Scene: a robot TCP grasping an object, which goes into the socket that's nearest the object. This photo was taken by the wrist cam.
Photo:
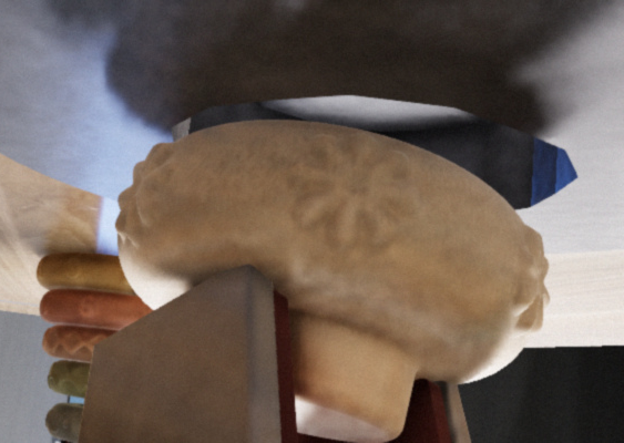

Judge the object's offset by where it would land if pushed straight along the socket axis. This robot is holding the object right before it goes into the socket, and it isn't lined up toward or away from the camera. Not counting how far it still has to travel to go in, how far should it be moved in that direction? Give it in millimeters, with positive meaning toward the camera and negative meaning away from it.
-10.8 mm

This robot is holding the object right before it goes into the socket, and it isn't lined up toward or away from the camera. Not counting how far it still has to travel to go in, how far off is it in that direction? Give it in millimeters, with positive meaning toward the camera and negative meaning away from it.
+10.8 mm

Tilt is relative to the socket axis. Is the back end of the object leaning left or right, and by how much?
Left, 6°

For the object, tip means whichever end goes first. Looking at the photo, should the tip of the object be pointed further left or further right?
It should be pointed further left.

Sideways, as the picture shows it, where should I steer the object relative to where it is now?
Further right

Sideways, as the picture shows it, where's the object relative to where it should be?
Too far left

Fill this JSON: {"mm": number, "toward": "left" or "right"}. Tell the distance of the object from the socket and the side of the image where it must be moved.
{"mm": 3.2, "toward": "right"}

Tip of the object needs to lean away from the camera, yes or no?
No
